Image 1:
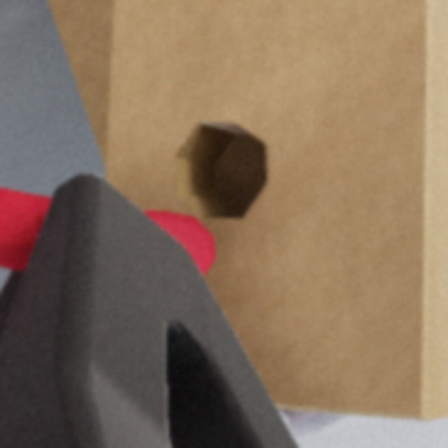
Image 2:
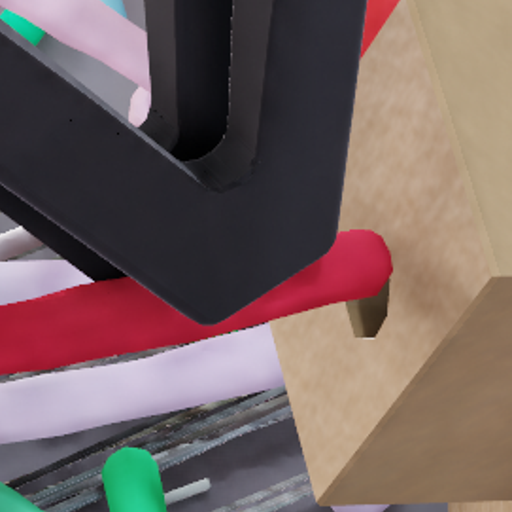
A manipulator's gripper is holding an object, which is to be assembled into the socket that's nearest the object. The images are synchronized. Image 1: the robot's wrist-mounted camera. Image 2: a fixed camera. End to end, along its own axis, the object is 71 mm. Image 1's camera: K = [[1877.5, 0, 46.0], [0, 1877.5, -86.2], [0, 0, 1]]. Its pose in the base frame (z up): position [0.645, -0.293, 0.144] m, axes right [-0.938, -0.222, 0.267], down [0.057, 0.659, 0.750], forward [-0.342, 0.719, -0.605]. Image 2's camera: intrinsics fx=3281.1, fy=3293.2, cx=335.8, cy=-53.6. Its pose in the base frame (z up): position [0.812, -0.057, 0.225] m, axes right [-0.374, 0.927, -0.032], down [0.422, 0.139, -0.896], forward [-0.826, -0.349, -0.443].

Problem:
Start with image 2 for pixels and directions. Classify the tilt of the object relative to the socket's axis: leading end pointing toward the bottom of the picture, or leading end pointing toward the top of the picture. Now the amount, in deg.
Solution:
up, 10°

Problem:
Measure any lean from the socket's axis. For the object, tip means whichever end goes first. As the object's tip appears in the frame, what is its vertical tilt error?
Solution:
Tip tilted up
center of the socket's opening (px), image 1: (220, 169)
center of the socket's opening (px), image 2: (366, 290)
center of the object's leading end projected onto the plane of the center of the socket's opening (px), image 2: (401, 258)
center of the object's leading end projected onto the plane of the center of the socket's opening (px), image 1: (205, 251)
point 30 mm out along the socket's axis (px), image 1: (91, 138)
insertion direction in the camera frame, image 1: [0.42, 0.20, 0.89]
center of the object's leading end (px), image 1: (198, 250)

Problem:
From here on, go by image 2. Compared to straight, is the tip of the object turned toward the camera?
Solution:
No
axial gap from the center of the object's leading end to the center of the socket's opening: 1.9 mm
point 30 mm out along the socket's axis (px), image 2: (67, 289)

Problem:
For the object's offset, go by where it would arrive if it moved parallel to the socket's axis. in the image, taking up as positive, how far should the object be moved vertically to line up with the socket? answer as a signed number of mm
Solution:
-3.0 mm

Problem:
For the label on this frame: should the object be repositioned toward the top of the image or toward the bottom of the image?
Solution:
Bottom

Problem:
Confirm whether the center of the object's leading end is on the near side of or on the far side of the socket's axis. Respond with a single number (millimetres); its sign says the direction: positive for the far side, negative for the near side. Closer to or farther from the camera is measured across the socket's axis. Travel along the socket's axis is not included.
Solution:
-7.0

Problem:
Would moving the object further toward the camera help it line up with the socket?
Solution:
No
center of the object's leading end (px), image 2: (383, 258)
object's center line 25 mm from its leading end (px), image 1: (39, 223)
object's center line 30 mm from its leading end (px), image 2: (91, 315)
